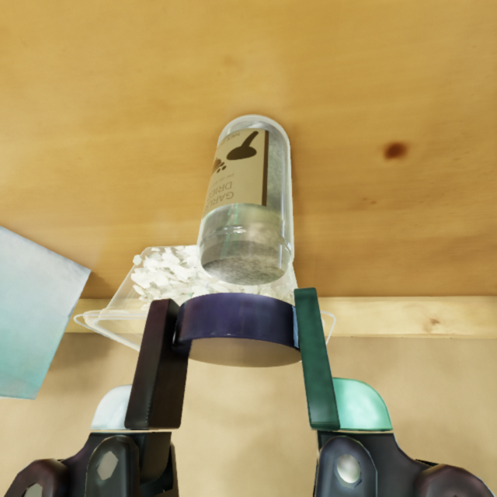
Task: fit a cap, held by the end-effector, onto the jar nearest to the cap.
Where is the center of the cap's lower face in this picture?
x=241, y=317

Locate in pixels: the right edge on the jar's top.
x=287, y=269

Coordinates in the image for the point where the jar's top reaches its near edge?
x=246, y=240

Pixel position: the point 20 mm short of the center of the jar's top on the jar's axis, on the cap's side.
x=240, y=311

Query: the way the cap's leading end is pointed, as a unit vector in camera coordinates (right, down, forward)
[0.05, -0.83, 0.55]

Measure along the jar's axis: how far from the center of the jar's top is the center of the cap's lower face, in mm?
23.3 mm

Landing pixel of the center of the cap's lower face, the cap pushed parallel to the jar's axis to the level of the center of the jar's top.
x=245, y=262

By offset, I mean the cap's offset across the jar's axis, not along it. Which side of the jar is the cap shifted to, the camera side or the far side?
The camera side, 3.0 mm.

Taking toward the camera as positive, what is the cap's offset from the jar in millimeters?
3.0 mm

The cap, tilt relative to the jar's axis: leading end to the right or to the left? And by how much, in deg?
0.4 deg left

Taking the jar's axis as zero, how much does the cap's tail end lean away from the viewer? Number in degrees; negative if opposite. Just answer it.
0.5

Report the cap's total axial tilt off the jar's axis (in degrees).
0.7
